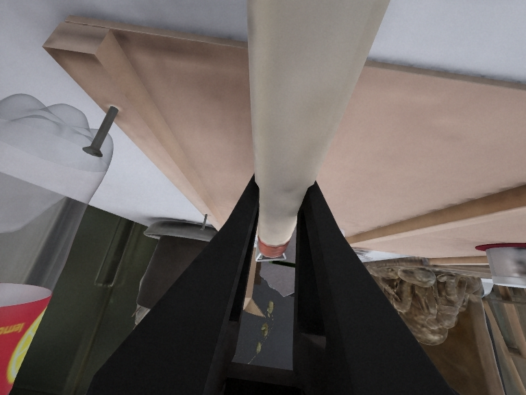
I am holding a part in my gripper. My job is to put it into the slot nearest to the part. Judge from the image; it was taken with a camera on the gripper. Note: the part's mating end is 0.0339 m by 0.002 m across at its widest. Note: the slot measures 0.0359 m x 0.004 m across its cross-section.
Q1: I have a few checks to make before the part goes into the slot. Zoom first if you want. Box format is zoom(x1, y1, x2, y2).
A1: zoom(200, 170, 330, 300)
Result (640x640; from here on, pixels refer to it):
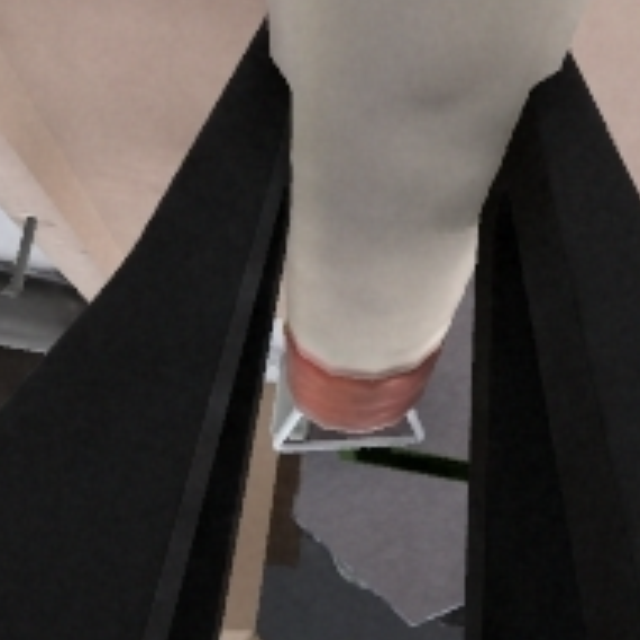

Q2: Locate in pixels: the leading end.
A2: (346, 445)

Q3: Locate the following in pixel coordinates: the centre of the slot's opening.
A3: (432, 465)

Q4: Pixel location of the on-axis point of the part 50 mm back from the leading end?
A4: (358, 386)

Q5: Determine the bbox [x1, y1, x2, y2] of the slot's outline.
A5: [353, 441, 510, 488]

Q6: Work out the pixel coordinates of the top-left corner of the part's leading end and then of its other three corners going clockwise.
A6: (281, 444), (410, 437), (411, 445), (282, 453)

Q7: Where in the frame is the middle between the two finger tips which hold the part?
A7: (403, 49)

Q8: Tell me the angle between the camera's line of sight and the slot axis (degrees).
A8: 9°

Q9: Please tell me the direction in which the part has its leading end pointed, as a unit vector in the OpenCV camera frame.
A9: [-0.01, 0.49, 0.87]

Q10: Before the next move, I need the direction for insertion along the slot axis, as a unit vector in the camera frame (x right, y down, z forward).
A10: [-0.04, 0.34, 0.94]

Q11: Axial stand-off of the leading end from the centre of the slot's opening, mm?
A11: Can't tell exactly when looking along the axis: roughly 0 to 20 mm. A look from the side would help.

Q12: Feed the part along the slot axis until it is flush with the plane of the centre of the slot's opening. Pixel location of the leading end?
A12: (345, 445)

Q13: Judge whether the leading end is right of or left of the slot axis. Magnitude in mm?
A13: Left, 19.7 mm

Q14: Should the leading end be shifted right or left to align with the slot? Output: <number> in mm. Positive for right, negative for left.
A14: 19.7

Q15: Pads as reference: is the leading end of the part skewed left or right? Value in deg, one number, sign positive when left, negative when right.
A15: -1

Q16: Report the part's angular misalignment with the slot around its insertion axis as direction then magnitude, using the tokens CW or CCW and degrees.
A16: CCW 13

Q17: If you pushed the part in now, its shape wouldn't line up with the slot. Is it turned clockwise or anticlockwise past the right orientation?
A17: It's turned anticlockwise past it.

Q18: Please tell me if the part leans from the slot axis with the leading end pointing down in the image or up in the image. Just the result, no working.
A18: Down

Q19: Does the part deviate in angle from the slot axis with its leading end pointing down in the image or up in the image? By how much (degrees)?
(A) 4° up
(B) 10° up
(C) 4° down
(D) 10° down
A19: D

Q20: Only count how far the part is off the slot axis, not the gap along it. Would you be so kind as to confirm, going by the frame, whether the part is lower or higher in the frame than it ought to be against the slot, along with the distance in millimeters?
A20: Higher, 4.3 mm

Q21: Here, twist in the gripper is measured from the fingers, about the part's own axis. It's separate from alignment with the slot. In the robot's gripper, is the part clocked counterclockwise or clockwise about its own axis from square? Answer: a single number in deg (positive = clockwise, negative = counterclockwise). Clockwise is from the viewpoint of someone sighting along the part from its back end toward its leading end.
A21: -10

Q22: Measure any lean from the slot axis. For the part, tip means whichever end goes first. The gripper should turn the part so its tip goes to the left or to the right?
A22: So the tip goes to the left.

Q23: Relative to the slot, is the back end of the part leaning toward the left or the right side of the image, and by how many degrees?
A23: Toward the left side, 2 degrees
